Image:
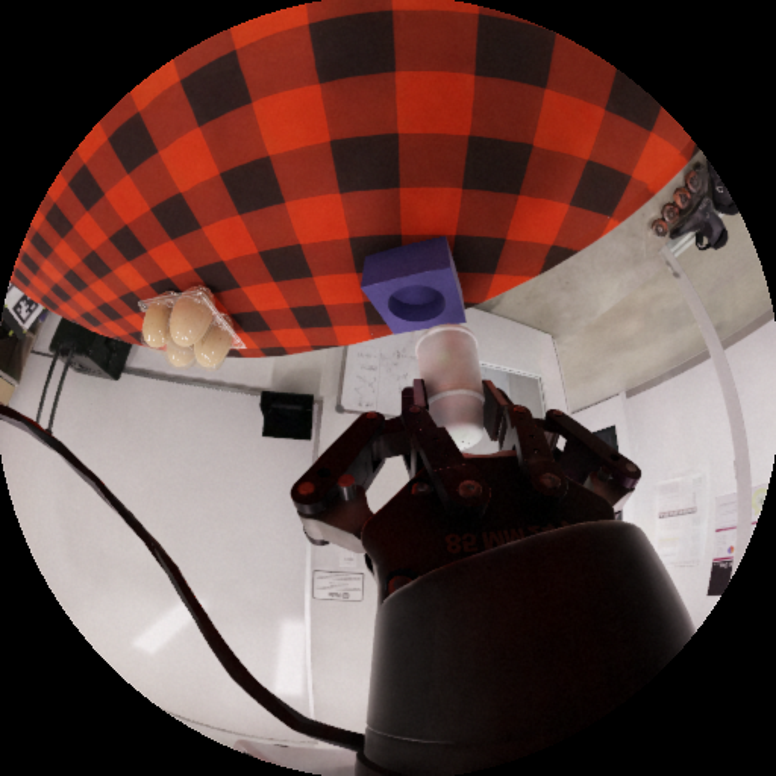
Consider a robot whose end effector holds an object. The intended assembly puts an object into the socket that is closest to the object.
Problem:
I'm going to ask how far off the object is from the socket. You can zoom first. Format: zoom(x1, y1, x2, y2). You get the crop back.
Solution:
zoom(280, 200, 570, 490)
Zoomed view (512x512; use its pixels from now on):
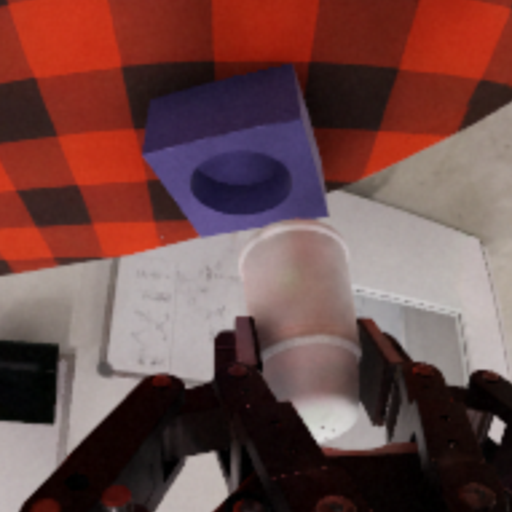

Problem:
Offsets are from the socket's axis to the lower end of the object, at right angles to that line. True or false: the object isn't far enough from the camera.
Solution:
True

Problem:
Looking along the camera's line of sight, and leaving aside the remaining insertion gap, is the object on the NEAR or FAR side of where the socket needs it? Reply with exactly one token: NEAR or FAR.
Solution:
NEAR

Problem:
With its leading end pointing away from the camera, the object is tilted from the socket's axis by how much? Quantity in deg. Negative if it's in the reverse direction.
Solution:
11

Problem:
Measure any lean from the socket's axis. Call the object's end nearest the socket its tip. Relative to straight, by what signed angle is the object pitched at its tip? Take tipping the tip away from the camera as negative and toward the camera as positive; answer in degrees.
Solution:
-11°

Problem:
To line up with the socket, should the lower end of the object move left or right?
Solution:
Left

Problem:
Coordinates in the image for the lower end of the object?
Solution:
(293, 257)

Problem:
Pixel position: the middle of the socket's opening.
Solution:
(241, 185)

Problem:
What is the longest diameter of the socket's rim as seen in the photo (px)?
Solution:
102 px

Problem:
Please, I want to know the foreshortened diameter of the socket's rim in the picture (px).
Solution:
64 px

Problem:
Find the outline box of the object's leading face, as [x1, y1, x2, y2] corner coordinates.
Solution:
[238, 217, 347, 291]

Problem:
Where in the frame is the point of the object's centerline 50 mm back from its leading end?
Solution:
(309, 370)

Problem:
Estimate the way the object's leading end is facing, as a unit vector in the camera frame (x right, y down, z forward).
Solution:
[0.02, -0.84, 0.55]

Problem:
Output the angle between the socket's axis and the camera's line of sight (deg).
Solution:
51°

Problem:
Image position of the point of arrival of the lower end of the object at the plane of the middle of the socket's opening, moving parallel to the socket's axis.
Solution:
(287, 178)

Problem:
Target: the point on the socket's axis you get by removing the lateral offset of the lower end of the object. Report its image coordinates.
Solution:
(242, 264)
